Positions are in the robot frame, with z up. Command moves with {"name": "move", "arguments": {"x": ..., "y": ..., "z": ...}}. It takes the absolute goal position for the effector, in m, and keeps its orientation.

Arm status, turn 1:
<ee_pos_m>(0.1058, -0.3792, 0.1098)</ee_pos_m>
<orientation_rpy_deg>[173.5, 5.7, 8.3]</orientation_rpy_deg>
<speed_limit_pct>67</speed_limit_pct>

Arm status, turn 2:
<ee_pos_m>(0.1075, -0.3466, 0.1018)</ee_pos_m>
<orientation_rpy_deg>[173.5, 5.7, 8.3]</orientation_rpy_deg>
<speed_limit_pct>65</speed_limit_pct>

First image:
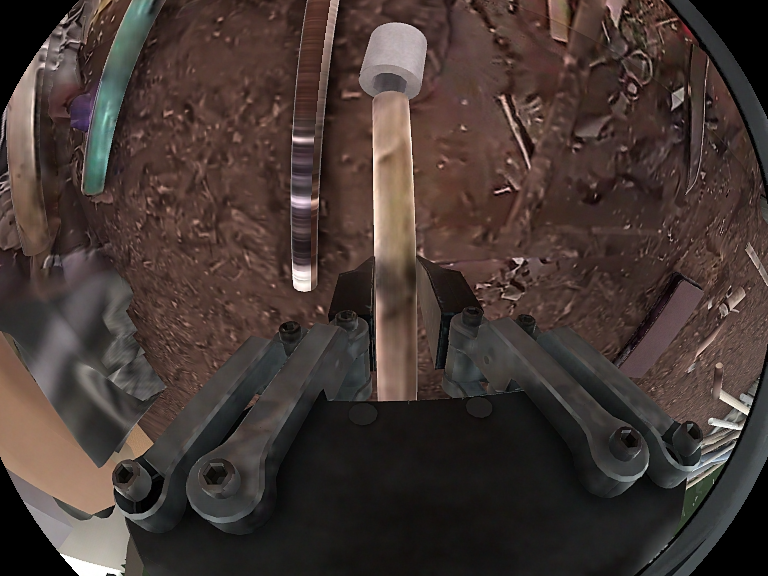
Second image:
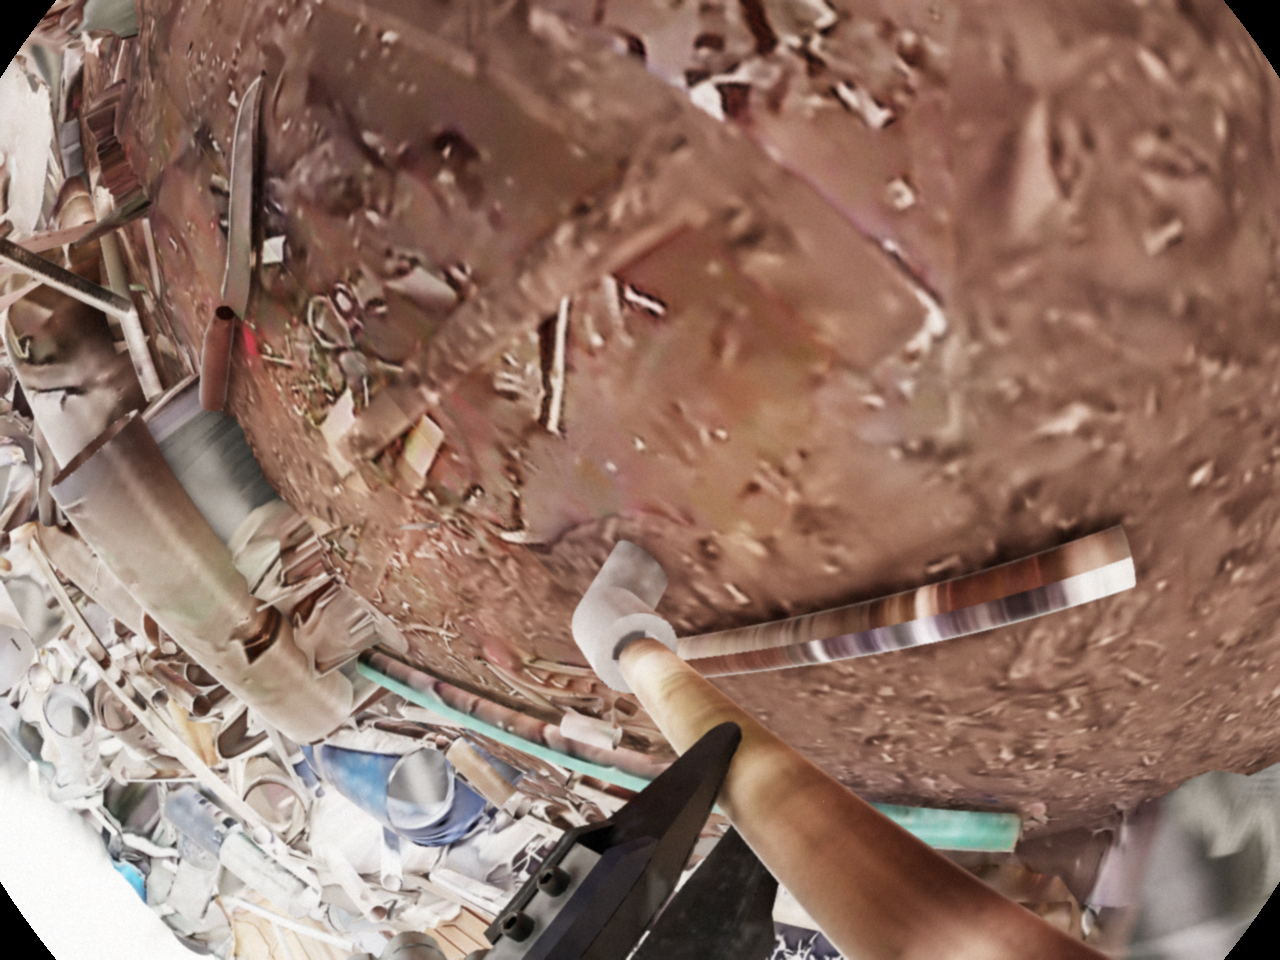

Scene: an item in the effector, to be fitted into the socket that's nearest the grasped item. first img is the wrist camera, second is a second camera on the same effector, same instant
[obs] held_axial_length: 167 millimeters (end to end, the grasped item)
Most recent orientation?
[173.5, 5.7, 8.3]
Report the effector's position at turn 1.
(0.1058, -0.3792, 0.1098)
